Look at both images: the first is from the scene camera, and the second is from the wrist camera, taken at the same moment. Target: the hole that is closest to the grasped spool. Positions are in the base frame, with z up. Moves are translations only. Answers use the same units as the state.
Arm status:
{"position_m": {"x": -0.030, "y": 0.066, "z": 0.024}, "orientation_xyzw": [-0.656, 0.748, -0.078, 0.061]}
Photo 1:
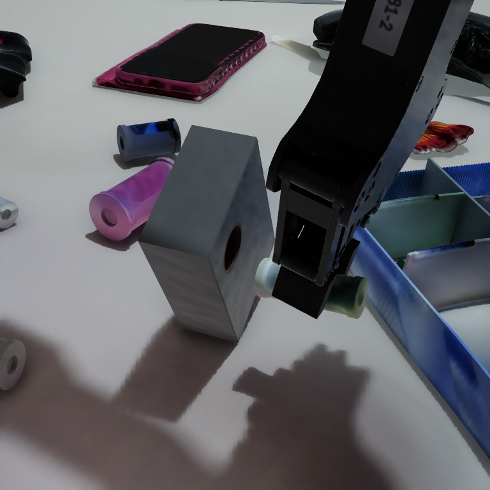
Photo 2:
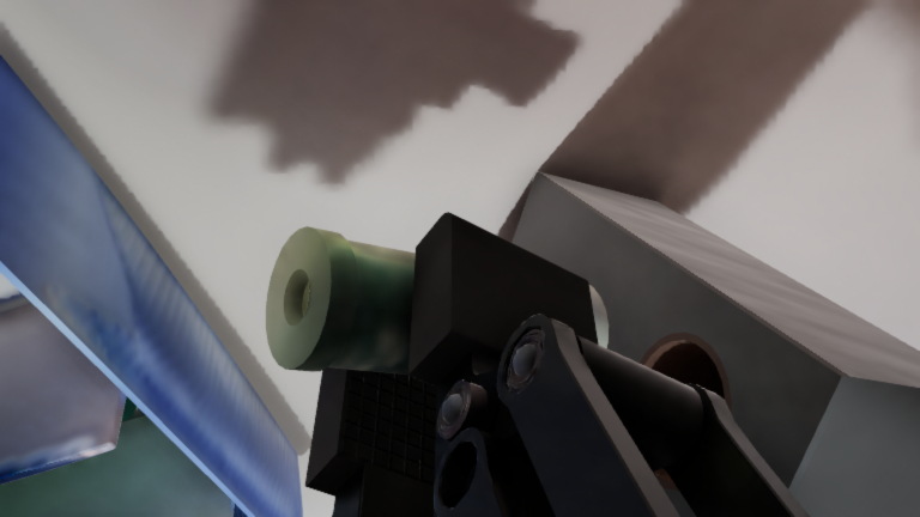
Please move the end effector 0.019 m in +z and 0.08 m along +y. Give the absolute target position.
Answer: {"x": -0.030, "y": 0.146, "z": 0.043}
